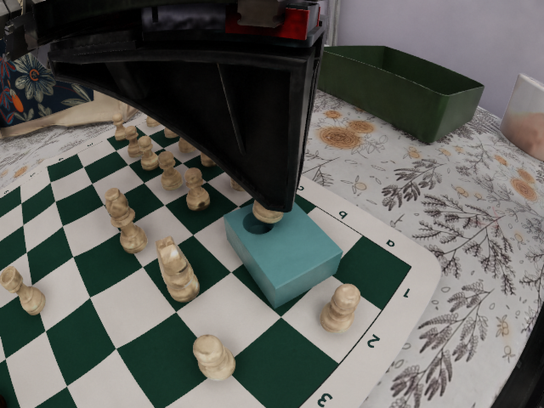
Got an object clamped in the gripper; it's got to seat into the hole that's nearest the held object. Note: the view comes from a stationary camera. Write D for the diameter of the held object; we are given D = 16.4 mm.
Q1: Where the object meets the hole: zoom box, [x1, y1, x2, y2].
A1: [220, 170, 320, 270]
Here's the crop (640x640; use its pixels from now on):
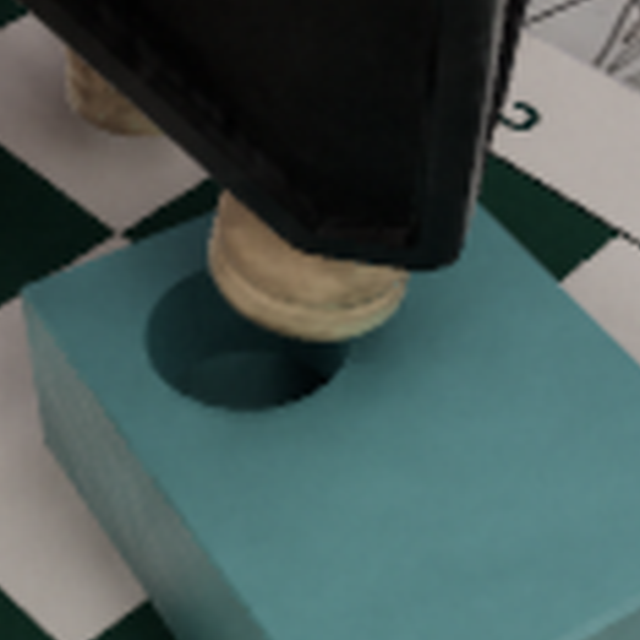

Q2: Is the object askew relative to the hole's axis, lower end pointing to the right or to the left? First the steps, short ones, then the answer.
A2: Lower end at (307, 266)
10 mm back along its center line: (328, 181)
If it were straight, that would be at (308, 174)
The difference has a component of 19.9 px to the right
At about 12.87 px/mm, that's 19.9 / 12.87 = 1.5 mm
Its back end leans asin(1.5 / 10) = 9° that way, so its lower end points to the left
=> Left

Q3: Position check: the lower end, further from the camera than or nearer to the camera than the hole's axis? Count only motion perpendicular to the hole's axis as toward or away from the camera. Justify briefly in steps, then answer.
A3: Lower end at (307, 266), hole at (247, 333)
Gap along the axis ≈ 5.3 mm
Pushed straight in, it lands at (307, 310)
Its miss has a component of 21.9 px further from the camera
Scale that way ≈ 8.59 px/mm
Offset = 21.9 / 8.59 = 2.5 mm
=> Further

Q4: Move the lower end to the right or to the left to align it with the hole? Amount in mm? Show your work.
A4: Lower end at (307, 266), hole at (247, 333)
Gap along the axis ≈ 5.3 mm
Pushed straight in, it lands at (307, 310)
Its miss has a component of 60.1 px to the right
Scale that way ≈ 12.03 px/mm
Offset = 60.1 / 12.03 = 5.0 mm
=> 5.0 mm left
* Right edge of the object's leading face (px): (406, 275)
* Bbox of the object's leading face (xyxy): [208, 194, 406, 343]
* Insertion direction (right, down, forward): [-0.01, 0.74, 0.68]
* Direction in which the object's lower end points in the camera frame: [-0.17, 0.68, 0.71]
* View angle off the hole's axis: 44°
